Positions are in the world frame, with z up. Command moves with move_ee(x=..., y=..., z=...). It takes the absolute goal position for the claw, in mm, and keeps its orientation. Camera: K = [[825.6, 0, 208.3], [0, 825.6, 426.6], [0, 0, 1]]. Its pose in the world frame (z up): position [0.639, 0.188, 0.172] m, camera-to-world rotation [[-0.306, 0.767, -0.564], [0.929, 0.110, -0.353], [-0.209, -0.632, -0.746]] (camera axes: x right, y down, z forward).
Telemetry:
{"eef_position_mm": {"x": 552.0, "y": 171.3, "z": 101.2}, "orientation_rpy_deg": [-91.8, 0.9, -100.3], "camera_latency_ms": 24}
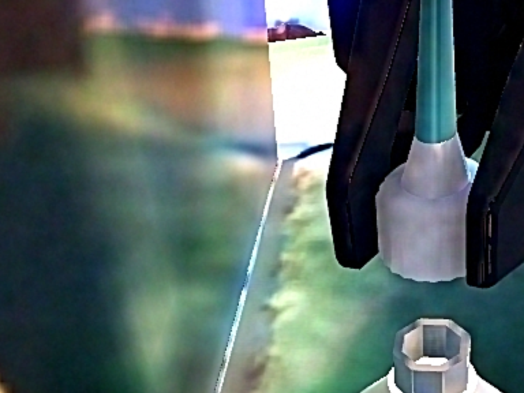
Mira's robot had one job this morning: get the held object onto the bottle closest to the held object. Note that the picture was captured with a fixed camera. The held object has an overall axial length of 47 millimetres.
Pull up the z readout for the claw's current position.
101.2 mm
